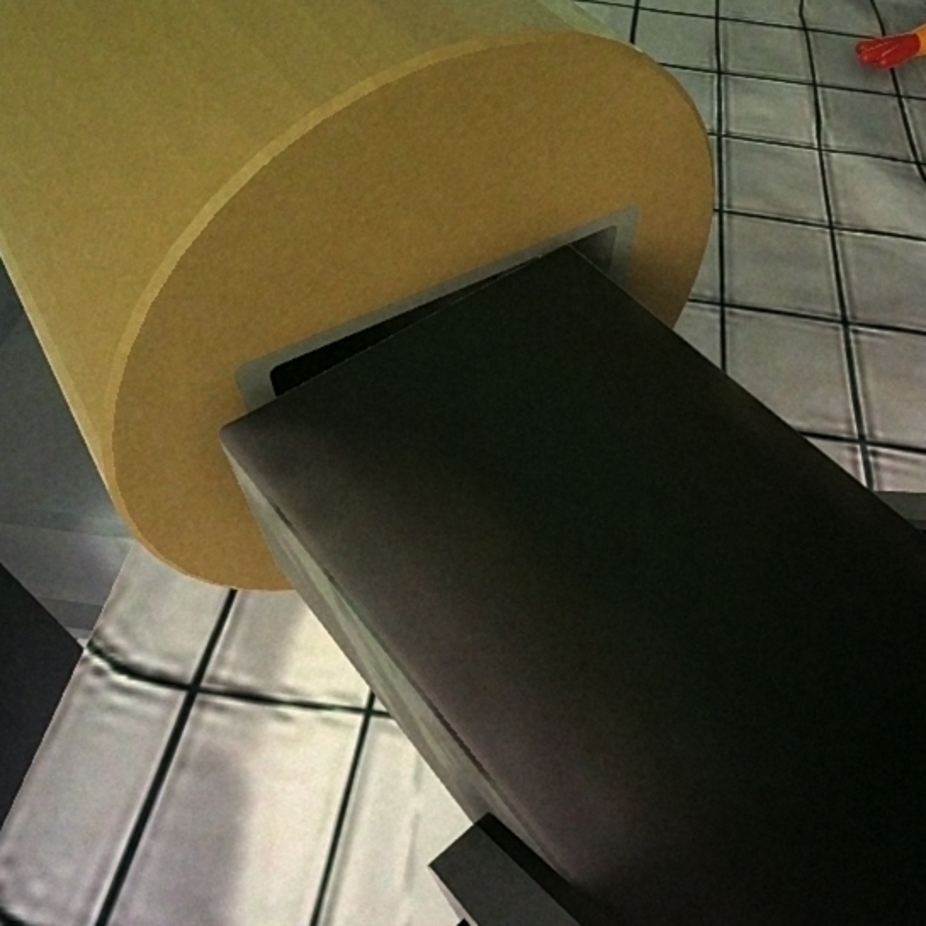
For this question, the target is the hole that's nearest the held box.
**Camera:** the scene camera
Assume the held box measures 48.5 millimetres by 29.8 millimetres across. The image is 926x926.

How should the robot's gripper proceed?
Tilt the held box's back end 5 deg to the left and 2 deg toward the viewer, pivoting on its leading end. Move the held box 7.0 mm to the right and 5.7 mm away from the viewer. Then push it straight in.
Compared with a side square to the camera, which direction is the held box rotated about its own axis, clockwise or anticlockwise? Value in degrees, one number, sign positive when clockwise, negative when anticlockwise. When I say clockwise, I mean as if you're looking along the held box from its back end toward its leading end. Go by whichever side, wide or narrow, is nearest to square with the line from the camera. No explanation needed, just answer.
23
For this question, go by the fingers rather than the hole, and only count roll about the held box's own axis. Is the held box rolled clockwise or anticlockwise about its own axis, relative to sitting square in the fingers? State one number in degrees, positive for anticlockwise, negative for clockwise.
1
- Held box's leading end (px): (416, 401)
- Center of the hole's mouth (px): (462, 373)
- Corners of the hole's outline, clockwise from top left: (267, 369), (620, 221), (591, 376), (311, 516)
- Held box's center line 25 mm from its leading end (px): (545, 536)
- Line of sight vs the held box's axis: 58 deg
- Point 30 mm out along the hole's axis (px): (595, 535)
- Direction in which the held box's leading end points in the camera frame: [-0.65, -0.63, 0.42]
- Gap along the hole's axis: 3.0 mm
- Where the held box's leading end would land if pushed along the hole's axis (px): (405, 386)
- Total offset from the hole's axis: 9.1 mm
